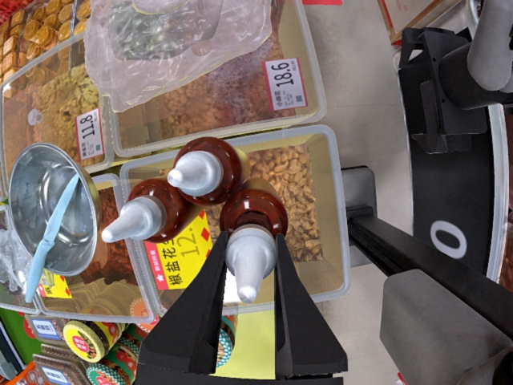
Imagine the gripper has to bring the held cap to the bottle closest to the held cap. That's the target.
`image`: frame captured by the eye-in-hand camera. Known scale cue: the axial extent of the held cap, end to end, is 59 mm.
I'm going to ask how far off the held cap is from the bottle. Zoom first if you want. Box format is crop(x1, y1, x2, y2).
crop(160, 190, 280, 310)
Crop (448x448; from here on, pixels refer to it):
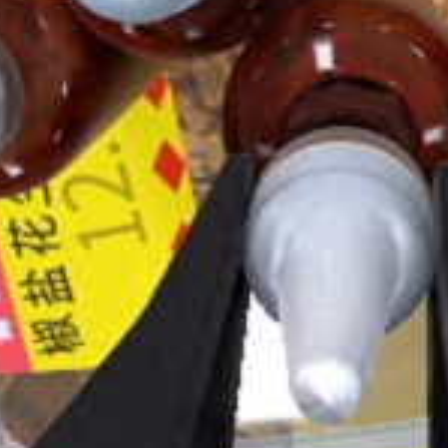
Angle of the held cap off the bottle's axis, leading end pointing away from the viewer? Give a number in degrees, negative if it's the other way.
-1
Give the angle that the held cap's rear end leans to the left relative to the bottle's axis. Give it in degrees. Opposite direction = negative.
-1
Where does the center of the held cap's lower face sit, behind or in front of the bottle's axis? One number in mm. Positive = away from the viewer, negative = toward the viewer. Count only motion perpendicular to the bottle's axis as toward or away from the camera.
5.3
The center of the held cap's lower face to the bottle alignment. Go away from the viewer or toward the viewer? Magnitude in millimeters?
5.3 mm toward
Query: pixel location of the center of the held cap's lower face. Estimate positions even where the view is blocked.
(342, 211)
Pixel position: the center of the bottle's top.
(343, 173)
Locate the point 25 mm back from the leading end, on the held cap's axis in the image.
(338, 273)
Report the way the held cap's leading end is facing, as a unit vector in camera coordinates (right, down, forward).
[0.01, -0.13, 0.99]
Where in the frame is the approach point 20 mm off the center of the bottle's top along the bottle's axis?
(337, 214)
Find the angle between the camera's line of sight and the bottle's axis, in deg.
17
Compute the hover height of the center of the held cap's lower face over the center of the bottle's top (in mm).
3.1
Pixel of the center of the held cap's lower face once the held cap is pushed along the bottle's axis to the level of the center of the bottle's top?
(343, 205)
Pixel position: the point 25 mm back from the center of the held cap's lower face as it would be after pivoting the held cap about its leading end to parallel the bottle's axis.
(334, 271)
